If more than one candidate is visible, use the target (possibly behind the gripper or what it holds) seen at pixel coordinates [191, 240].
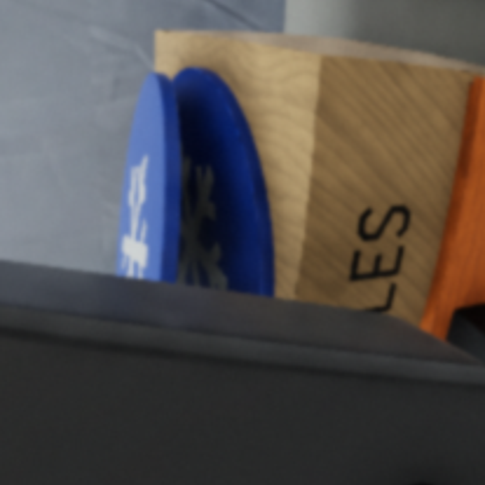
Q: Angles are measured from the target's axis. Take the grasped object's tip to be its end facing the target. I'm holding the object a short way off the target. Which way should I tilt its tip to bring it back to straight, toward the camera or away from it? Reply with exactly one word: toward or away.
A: away

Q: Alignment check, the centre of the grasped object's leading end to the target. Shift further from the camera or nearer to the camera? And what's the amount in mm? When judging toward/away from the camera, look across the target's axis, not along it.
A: Can't tell exactly from this view: somewhere between 13.0 mm nearer and 3.0 mm further. A closer look or another angle would help.

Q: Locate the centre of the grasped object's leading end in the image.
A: (144, 249)

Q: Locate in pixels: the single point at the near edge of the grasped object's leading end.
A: (179, 244)

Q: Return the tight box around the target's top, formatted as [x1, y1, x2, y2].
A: [152, 67, 261, 410]

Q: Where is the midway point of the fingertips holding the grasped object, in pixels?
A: (155, 346)

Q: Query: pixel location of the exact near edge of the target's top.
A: (258, 233)

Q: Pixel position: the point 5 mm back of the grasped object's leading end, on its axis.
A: (132, 249)

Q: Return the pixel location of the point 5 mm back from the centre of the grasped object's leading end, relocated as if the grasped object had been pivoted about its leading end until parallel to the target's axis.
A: (132, 251)

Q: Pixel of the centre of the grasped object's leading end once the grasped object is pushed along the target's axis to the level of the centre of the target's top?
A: (192, 244)
